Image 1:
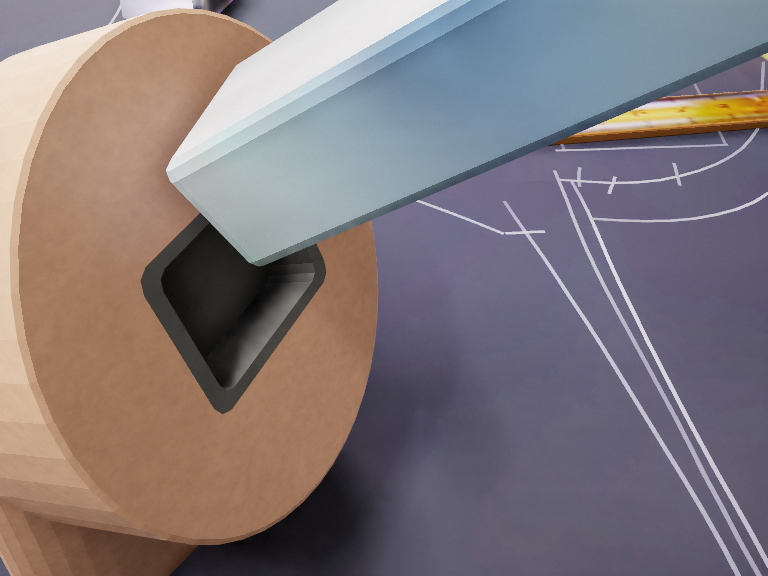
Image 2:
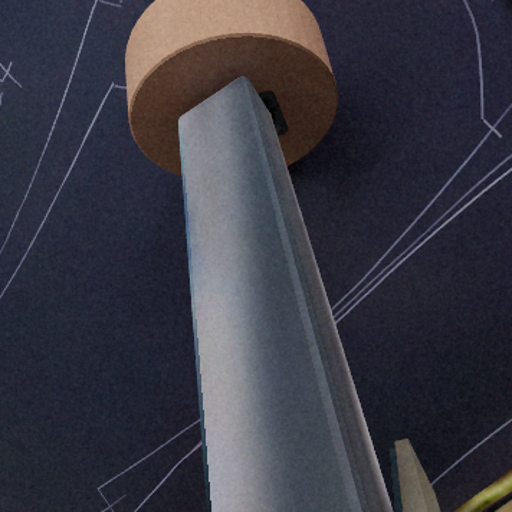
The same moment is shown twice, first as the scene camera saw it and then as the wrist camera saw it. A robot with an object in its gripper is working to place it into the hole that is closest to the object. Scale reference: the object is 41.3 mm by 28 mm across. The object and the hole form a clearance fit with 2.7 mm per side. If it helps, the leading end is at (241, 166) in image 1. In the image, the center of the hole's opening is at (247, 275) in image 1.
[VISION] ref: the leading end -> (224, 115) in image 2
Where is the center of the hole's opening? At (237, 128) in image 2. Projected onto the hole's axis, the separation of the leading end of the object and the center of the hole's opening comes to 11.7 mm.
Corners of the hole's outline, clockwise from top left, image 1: (266, 164), (318, 273), (226, 397), (155, 278)
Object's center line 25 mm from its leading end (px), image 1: (329, 119)
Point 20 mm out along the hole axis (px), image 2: (242, 157)
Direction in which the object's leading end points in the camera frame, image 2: [-0.18, -0.83, 0.53]
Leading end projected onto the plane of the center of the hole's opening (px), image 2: (221, 97)
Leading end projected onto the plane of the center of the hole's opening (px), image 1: (199, 172)

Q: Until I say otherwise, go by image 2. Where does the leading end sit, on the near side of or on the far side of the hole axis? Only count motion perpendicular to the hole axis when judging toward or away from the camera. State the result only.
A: Near side

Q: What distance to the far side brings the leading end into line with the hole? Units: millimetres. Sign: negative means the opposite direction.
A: +26.3

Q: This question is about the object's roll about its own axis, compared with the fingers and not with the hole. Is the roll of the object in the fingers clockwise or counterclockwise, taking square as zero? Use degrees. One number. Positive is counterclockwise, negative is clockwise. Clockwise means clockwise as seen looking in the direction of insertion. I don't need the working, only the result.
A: -1.5

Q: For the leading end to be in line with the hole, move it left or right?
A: Right

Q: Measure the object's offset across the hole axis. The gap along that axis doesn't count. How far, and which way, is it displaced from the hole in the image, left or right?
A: 5.7 mm left

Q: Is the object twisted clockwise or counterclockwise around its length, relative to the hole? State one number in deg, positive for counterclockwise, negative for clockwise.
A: +8.5

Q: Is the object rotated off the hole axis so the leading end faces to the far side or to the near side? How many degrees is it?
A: 14.6 deg to the far side

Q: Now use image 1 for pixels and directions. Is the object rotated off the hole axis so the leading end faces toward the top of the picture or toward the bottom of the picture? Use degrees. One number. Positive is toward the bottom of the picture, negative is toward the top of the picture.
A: +14.5

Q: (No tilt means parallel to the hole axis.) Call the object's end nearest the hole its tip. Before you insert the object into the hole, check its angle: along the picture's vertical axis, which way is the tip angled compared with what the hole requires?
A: Down
